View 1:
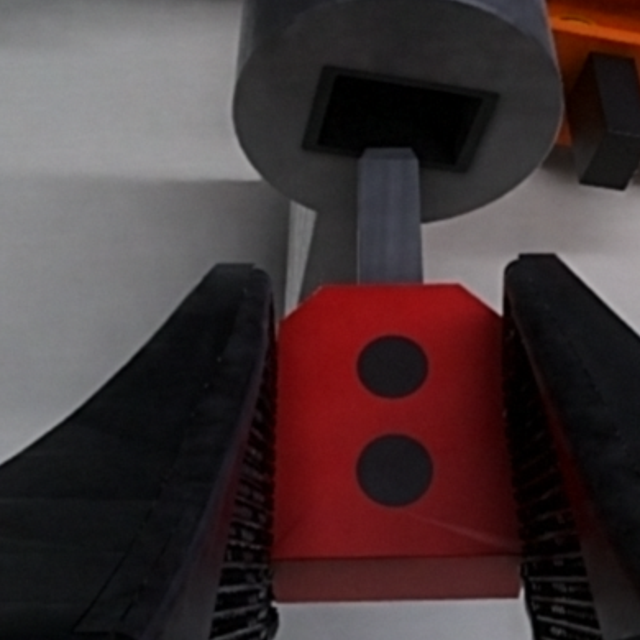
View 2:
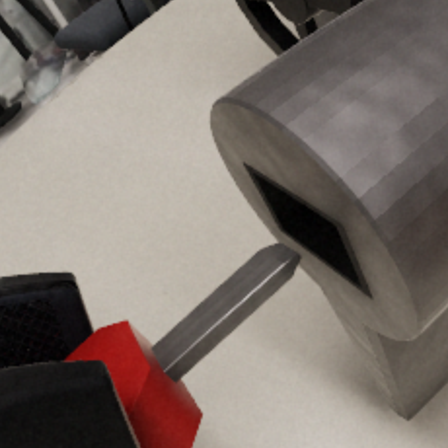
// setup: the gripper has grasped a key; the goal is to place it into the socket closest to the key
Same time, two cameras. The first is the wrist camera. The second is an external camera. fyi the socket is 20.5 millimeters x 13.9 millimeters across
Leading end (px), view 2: [290, 249]
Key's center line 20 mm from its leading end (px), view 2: [192, 338]
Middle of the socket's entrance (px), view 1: [398, 122]
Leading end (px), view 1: [388, 150]
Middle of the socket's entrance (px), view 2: [305, 228]
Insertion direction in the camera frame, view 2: [0.75, -0.65, 0.16]
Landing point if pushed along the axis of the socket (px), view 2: [307, 235]
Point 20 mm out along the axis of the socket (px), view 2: [203, 316]

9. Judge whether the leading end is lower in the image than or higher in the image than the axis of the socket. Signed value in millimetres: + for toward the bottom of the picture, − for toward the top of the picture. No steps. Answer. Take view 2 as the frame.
1.0

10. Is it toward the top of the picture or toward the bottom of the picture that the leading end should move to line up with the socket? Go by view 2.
Up
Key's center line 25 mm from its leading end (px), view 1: [391, 304]

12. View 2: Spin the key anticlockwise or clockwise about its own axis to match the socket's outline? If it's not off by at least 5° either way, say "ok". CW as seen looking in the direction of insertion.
Clockwise

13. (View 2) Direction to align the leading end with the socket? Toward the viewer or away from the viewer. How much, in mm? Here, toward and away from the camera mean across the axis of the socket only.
2.3 mm toward

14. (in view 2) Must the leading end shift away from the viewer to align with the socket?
No
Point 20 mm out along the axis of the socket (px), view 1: [403, 235]

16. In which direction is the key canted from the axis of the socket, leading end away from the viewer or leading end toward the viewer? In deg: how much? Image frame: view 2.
2° toward

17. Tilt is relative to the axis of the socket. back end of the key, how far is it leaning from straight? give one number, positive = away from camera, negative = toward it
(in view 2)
+2°

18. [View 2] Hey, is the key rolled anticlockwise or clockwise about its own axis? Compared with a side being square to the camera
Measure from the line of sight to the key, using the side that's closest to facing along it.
Clockwise

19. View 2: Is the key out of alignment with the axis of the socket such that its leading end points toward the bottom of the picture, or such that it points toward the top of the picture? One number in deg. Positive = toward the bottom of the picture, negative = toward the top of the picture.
-1

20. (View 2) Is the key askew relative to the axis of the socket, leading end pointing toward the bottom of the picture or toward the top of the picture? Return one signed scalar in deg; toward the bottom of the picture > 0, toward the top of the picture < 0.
-1
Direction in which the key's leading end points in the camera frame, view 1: [-0.02, -0.73, 0.68]
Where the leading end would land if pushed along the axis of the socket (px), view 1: [387, 132]

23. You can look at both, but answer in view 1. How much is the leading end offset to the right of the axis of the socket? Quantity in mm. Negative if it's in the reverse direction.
-1.6

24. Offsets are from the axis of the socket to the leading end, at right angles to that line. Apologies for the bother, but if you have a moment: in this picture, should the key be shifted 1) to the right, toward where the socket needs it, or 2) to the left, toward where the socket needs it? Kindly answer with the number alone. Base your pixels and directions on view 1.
1
